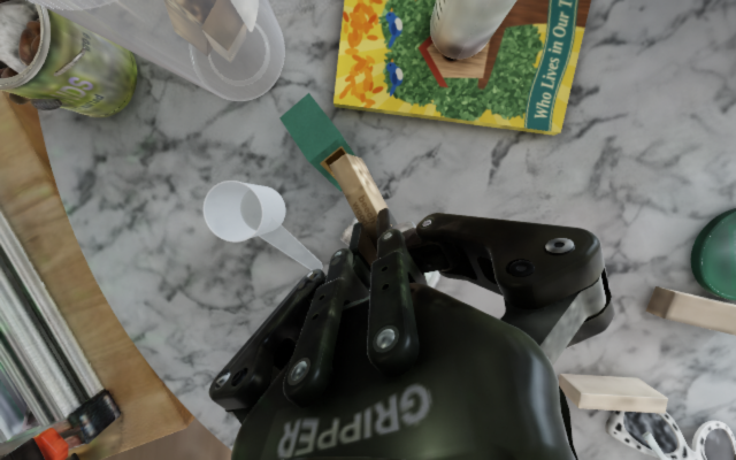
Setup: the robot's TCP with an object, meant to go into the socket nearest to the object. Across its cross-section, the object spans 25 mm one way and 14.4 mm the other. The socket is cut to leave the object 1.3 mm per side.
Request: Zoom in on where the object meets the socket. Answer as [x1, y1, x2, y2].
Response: [250, 80, 410, 240]
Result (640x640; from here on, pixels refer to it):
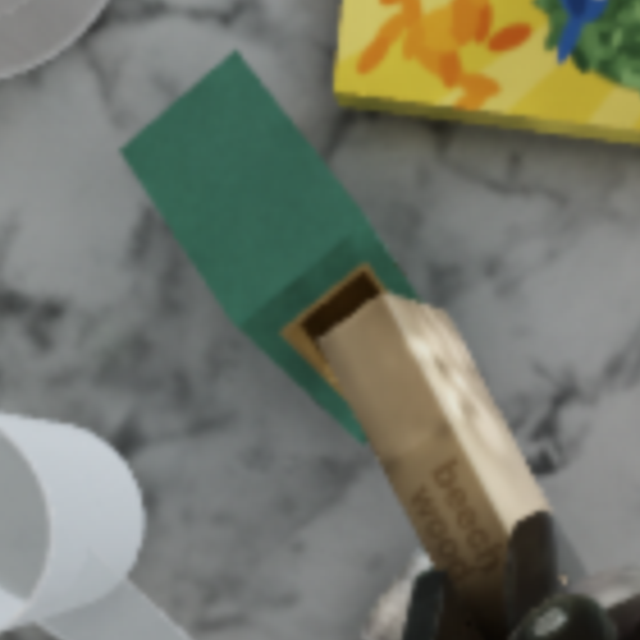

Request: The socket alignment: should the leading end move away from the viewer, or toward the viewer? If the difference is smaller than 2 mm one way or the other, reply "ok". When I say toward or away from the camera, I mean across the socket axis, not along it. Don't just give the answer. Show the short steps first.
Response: Leading end at [384, 324], socket at [358, 340]
Gap along the axis ≈ 7.7 mm
Pushed straight in, it lands at [361, 294]
Its miss has a component of 34.8 px toward the viewer
Scale that way ≈ 3.65 px/mm
Offset = 34.8 / 3.65 = 9.5 mm
Answer: away

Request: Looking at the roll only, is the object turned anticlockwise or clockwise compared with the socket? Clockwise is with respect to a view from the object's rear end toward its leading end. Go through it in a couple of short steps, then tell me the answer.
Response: Across its leading end, its midline runs from [351, 347] to [417, 300]
Matched to the socket, that would run from [347, 345] to [420, 302]
So it's rolled about 16° anticlockwise
Answer: anticlockwise

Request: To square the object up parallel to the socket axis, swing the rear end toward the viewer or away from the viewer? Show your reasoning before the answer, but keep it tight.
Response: If it were straight, the object would be seen about 53° from end-on
It's seen about 71° from end-on
Its rear end leans 71 - 53 = 18° away from the viewer, so its leading end points toward the viewer
Answer: toward

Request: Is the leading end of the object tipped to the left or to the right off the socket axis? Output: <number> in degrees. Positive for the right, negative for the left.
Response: 9

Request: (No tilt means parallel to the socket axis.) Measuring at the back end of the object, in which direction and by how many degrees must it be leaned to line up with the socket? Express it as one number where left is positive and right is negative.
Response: -9°
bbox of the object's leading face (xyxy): [314, 289, 446, 353]
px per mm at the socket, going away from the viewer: 3.5
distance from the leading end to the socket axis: 10.9 mm
